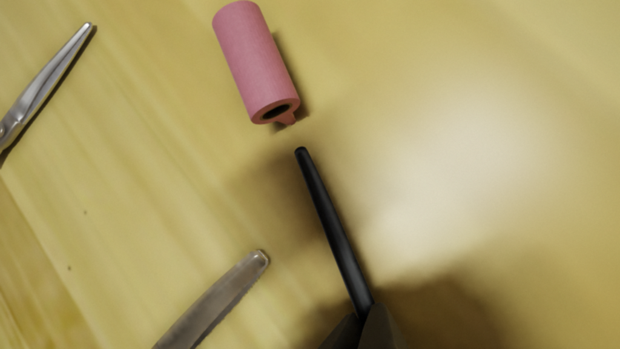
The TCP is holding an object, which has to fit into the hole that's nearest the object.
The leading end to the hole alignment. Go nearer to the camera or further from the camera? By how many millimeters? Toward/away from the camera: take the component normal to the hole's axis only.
0.5 mm nearer
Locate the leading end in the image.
(298, 147)
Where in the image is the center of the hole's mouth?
(276, 111)
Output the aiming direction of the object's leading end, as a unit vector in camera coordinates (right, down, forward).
[-0.37, -0.91, 0.16]
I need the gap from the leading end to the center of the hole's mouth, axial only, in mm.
14.2
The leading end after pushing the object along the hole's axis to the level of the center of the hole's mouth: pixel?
(282, 109)
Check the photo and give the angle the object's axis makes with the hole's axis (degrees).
1
